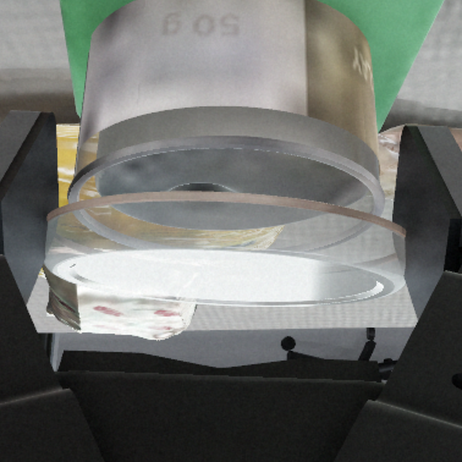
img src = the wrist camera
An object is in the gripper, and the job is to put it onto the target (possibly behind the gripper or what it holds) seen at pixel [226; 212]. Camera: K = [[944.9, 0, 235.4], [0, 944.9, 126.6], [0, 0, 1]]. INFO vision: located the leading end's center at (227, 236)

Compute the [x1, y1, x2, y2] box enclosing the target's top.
[66, 145, 386, 261]

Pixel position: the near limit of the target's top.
(227, 144)

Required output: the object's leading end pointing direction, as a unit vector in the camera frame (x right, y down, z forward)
[0.05, -0.95, 0.31]

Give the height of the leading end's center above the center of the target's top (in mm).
8.5

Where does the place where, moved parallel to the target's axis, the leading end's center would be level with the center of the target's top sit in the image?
(228, 191)

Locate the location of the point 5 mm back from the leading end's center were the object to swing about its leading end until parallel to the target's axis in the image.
(227, 264)

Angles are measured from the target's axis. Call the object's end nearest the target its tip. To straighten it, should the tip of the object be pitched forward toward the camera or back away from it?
The tip should be pitched back away from the camera.

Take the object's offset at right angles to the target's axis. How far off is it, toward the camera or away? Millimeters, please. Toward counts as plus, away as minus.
+10.3 mm

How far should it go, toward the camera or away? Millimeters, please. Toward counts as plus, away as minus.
-10.3 mm

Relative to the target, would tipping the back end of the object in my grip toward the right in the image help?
Yes
